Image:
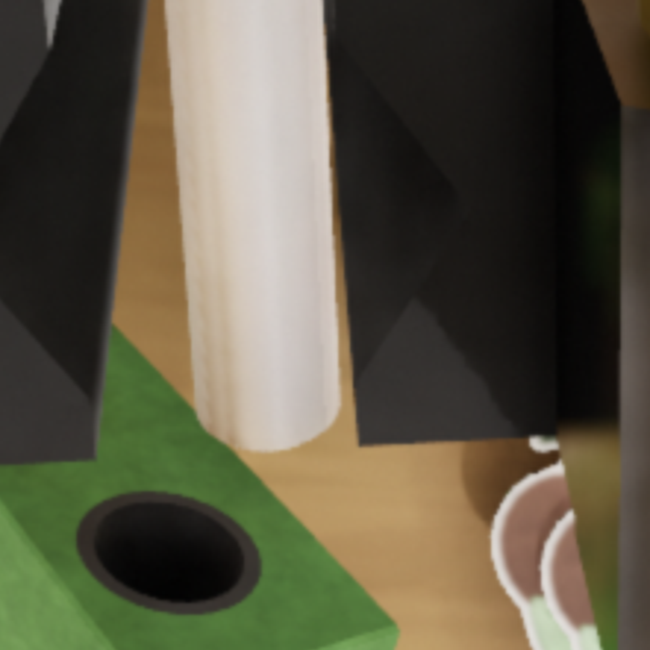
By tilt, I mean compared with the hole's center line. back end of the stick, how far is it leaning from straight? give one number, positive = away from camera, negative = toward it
-5°

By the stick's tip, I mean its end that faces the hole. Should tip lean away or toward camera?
toward

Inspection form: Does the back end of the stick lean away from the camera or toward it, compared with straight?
The back end leans 5° toward the camera.

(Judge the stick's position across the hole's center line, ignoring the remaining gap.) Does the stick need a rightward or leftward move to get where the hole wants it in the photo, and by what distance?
Leftward, 4.9 mm

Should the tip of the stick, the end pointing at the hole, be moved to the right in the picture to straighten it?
No

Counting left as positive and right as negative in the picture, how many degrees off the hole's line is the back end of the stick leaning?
14°

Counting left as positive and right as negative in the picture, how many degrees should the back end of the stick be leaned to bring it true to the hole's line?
-14°

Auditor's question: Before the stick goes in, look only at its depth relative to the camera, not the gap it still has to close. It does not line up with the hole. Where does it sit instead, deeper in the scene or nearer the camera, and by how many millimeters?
Deeper in the scene, 3.8 mm

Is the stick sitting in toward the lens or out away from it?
out
